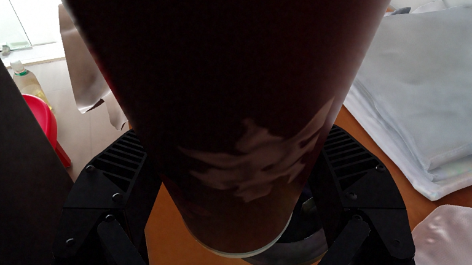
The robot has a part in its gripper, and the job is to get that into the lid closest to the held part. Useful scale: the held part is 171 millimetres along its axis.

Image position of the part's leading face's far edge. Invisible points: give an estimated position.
(242, 159)
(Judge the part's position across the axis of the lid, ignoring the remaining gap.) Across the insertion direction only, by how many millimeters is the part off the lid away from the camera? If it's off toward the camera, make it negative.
-20 mm
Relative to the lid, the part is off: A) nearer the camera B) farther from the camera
A
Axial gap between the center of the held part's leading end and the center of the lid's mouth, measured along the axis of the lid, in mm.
12 mm
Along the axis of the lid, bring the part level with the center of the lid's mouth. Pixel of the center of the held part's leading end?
(236, 215)
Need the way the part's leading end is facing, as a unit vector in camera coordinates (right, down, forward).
[0.02, 0.58, 0.81]
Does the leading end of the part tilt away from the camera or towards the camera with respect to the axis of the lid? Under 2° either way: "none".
away
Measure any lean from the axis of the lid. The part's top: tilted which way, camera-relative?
Toward the camera.
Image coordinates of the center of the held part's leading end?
(236, 204)
